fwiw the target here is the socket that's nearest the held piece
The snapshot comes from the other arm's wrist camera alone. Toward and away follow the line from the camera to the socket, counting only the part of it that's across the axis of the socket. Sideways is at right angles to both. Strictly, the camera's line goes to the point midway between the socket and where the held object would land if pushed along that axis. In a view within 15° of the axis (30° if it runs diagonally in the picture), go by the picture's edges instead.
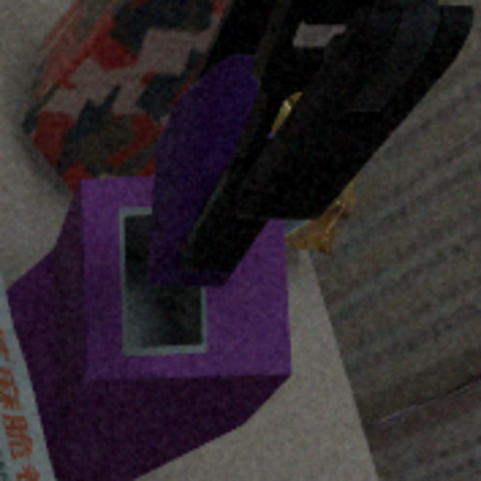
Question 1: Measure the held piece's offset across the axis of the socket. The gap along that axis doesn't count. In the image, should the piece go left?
No
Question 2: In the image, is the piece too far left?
Yes
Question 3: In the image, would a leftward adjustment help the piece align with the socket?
No
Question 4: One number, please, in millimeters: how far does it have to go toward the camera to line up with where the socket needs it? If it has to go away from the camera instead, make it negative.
-4.0 mm
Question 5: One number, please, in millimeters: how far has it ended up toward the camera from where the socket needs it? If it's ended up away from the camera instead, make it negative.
+4.0 mm
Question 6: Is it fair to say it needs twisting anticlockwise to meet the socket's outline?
Yes
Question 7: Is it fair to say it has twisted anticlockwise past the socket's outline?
No
